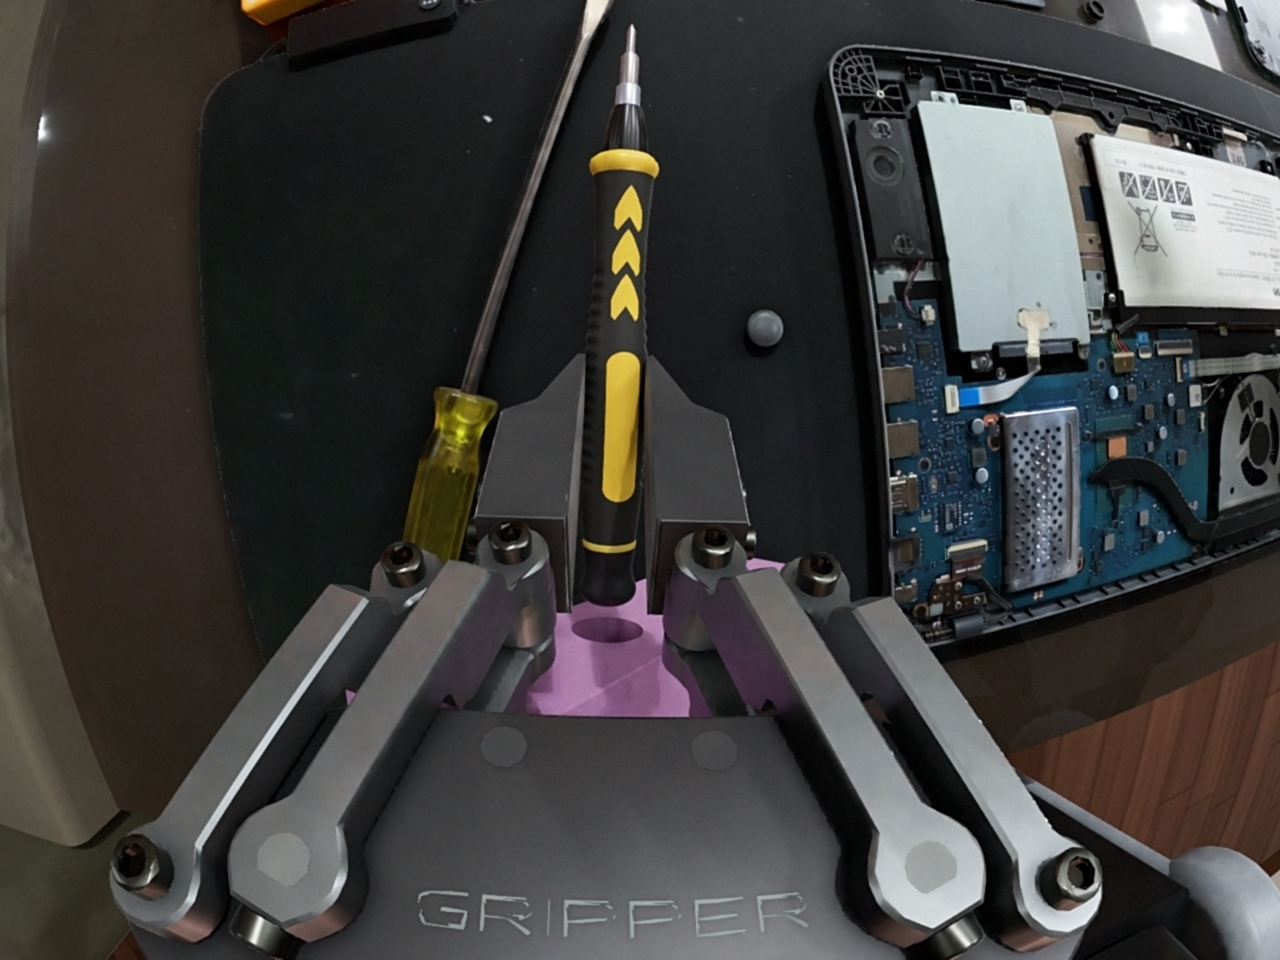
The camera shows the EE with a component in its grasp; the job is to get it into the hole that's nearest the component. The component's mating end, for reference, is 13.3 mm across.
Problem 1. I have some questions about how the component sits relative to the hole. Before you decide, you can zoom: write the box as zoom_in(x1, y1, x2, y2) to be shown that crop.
zoom_in(400, 360, 760, 720)
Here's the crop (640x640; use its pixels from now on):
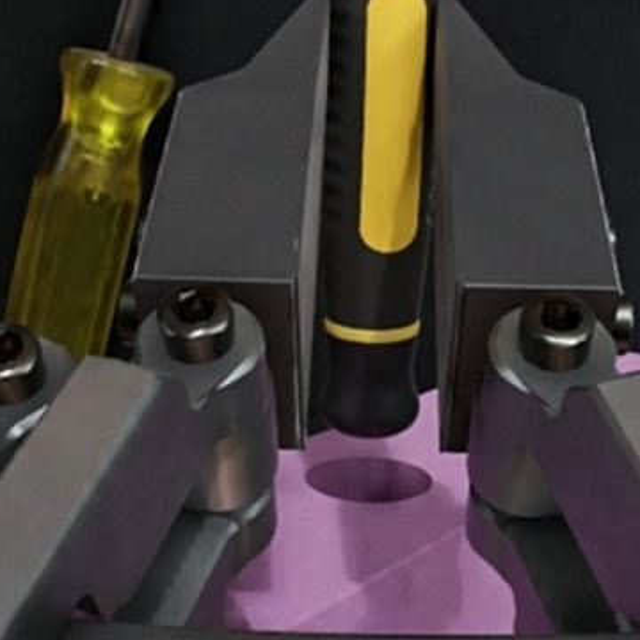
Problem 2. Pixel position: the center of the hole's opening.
[368, 478]
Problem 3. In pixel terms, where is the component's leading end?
[368, 426]
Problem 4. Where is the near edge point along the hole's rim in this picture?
[367, 502]
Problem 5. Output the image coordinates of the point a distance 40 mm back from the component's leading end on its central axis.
[378, 119]
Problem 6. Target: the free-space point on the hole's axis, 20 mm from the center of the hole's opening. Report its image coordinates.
[374, 341]
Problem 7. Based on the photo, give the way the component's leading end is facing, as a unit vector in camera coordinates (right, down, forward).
[-0.04, 0.98, 0.21]
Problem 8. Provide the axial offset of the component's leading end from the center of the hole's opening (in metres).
0.011 m
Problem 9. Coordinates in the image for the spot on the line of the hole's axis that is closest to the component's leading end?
[371, 404]
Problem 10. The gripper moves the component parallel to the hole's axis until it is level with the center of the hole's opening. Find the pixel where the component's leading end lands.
[365, 504]
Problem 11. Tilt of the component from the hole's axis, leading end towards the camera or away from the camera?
Away
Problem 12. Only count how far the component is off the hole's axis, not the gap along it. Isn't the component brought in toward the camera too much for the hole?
Yes
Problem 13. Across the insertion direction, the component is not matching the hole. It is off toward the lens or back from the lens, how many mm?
Toward the lens, 10 mm.
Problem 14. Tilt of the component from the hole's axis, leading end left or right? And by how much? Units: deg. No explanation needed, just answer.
Right, 0.7°
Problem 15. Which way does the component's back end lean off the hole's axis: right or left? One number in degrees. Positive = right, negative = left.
-0.7
